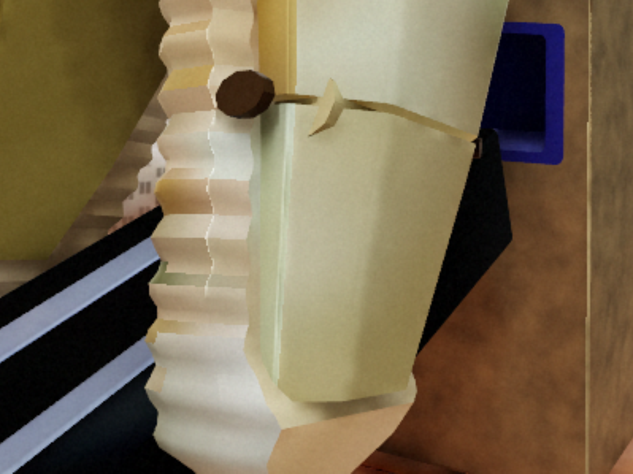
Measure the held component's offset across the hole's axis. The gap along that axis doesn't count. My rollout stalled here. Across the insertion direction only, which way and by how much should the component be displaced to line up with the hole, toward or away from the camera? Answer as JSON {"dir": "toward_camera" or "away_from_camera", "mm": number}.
{"dir": "toward_camera", "mm": 4.6}
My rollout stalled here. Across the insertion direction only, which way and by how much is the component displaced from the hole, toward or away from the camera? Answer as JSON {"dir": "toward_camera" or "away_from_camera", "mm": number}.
{"dir": "away_from_camera", "mm": 4.6}
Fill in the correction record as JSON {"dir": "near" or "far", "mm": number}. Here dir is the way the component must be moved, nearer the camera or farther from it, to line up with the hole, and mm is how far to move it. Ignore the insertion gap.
{"dir": "near", "mm": 4.6}
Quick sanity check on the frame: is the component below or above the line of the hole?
Below
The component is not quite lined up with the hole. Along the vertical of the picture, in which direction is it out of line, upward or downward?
Downward
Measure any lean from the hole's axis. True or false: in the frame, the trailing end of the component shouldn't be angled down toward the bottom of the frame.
True
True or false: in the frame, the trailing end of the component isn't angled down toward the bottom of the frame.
False
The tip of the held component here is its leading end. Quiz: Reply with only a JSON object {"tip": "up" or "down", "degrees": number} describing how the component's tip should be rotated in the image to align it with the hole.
{"tip": "down", "degrees": 17}
